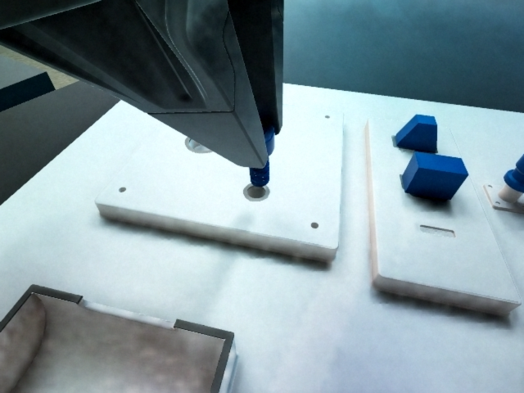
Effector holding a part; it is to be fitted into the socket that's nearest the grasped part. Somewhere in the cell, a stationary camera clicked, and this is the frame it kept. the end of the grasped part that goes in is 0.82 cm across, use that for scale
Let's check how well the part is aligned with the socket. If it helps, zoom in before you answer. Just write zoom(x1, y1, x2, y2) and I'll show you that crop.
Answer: zoom(210, 150, 310, 250)
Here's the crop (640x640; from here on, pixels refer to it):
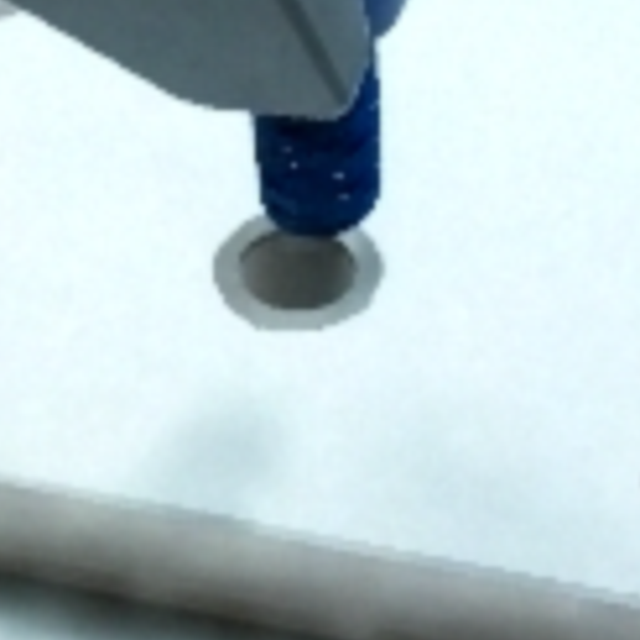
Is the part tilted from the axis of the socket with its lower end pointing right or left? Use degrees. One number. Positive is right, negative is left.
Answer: 4
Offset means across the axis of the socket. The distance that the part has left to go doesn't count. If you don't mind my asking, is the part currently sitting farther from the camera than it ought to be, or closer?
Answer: closer
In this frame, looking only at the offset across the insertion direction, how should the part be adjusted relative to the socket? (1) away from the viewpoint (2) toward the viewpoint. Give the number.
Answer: 1
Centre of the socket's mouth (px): x=297, y=268
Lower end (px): x=320, y=189
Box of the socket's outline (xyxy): [238, 227, 355, 310]
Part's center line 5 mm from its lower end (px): x=317, y=144
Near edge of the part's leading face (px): x=320, y=241
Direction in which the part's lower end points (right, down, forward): [0.04, 0.53, 0.85]
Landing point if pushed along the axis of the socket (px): x=316, y=329
